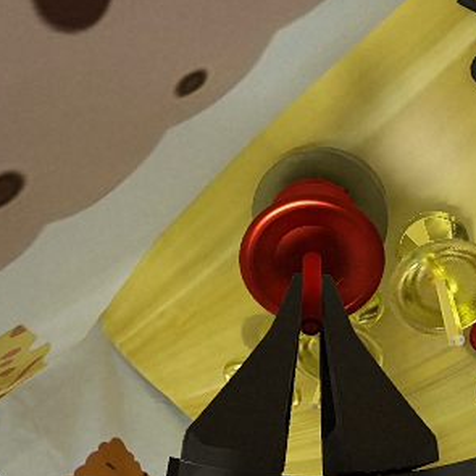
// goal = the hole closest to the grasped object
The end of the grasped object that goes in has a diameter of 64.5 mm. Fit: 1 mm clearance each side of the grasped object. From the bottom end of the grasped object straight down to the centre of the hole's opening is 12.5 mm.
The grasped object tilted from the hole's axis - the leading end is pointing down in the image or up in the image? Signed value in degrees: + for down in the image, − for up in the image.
1.4
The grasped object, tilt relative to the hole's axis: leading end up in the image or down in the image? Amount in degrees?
down, 1.4°
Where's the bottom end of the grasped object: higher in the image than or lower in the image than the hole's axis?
higher
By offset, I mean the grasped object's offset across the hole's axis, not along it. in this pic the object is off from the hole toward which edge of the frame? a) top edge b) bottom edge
a
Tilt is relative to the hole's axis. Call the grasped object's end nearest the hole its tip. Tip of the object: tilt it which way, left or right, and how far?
14.2° to the right
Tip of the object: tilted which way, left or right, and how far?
14.2° to the left
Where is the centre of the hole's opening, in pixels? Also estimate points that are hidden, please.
(316, 221)
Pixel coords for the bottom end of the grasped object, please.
(312, 221)
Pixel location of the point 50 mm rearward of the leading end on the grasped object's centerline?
(312, 247)
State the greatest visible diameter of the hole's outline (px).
87 px
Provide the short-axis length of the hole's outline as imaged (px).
79 px
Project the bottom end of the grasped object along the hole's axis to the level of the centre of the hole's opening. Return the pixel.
(316, 216)
